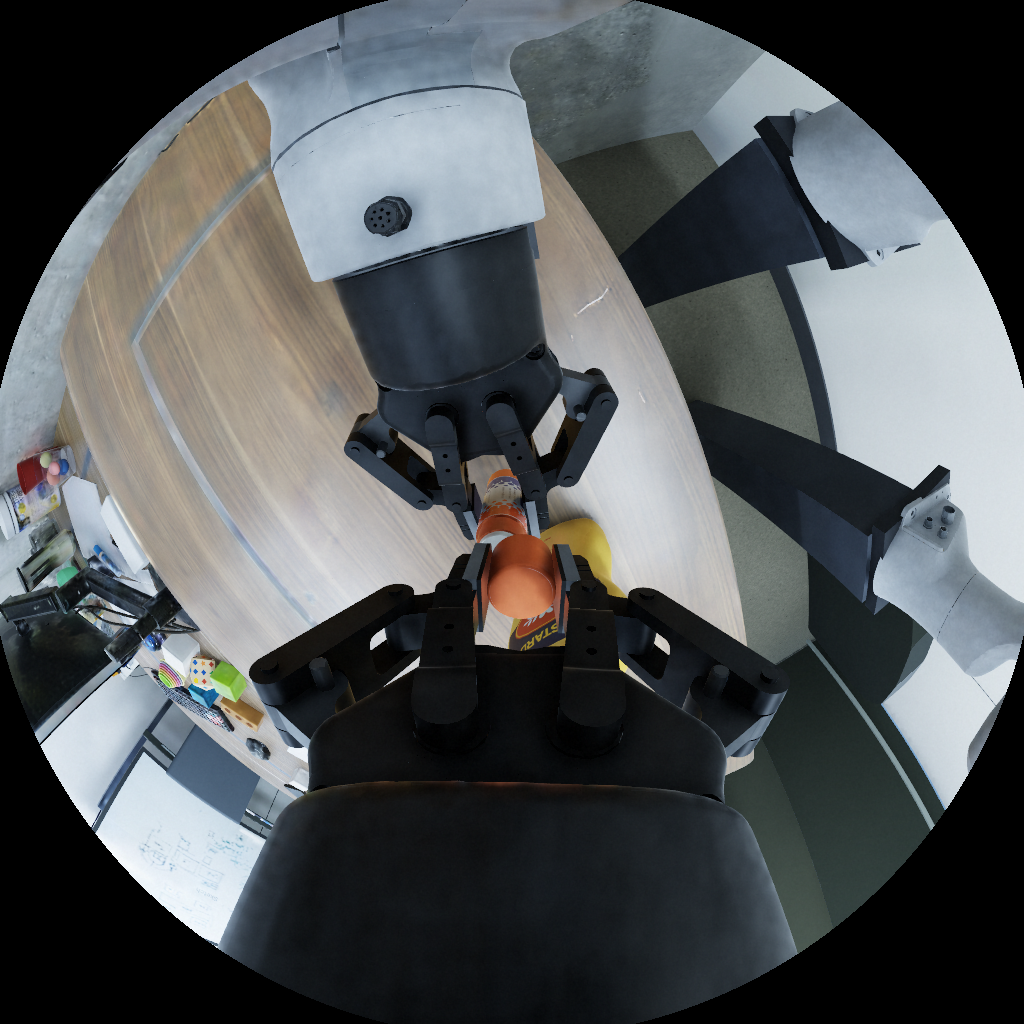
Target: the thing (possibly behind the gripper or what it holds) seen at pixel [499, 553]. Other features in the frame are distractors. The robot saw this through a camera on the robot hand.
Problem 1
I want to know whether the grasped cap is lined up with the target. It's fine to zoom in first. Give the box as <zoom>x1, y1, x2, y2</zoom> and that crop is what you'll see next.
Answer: <zoom>440, 470, 580, 610</zoom>
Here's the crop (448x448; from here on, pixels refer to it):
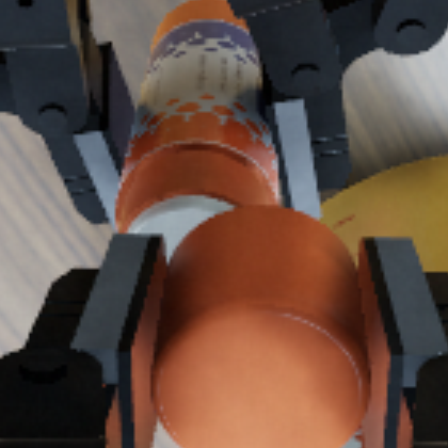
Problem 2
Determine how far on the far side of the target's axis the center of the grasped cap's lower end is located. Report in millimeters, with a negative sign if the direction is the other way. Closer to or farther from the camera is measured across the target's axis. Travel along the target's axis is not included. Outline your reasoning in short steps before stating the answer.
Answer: Leading end at (261, 291), target at (191, 268)
Gap along the axis ≈ 15.6 mm
Pushed straight on, it lands at (261, 237)
Its miss has a component of 35.5 px towards the camera
Scale that way ≈ 5.68 px/mm
Offset = 35.5 / 5.68 = 6.2 mm
Final answer: -6.2
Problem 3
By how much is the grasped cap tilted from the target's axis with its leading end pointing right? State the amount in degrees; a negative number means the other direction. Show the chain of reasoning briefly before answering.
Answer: Leading end at (261, 291)
20 mm back along its center line: (260, 375)
If it were straight, that would be at (261, 375)
The difference has a component of 0.4 px left
At about 8.03 px/mm, that's 0.4 / 8.03 = 0.0 mm
Its back end leans asin(0.0 / 20) = 0° that way
Final answer: 0
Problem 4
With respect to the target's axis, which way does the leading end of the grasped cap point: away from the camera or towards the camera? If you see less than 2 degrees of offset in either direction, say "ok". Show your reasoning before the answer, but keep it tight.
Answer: Leading end at (261, 291)
20 mm back along its center line: (260, 375)
If it were straight, that would be at (261, 375)
The difference has a component of 0.2 px towards the camera
At about 6.47 px/mm, that's 0.2 / 6.47 = 0.0 mm
Its back end leans asin(0.0 / 20) = 0° that way
Final answer: ok
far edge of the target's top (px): (189, 330)
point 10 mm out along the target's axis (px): (188, 303)
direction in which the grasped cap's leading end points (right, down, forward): [0.03, -0.41, 0.91]
